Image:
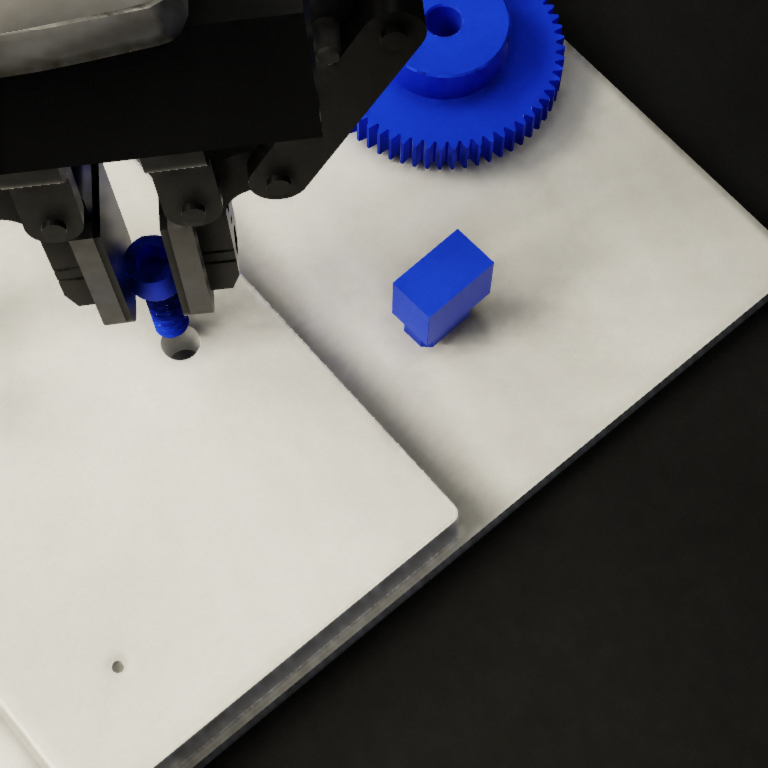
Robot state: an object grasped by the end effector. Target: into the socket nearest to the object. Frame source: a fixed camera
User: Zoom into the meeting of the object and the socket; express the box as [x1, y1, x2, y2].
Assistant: [110, 270, 240, 400]
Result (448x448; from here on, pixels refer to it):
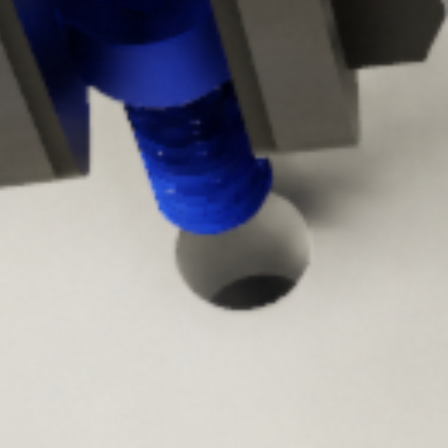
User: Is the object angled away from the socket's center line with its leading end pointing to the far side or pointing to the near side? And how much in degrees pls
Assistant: 5° to the near side
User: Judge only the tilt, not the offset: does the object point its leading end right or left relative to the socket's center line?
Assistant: Right
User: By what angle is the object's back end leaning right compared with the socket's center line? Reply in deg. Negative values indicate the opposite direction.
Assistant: -3
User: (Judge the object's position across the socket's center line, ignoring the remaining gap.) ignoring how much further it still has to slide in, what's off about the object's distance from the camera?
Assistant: it's too far
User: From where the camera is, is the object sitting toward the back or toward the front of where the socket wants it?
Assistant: back
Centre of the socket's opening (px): (243, 248)
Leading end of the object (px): (213, 182)
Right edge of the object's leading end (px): (272, 168)
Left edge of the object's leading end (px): (154, 197)
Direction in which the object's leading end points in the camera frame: [0.06, 0.47, 0.88]
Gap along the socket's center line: 3.2 mm
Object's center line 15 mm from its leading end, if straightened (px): (191, 83)
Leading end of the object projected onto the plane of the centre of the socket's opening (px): (218, 203)
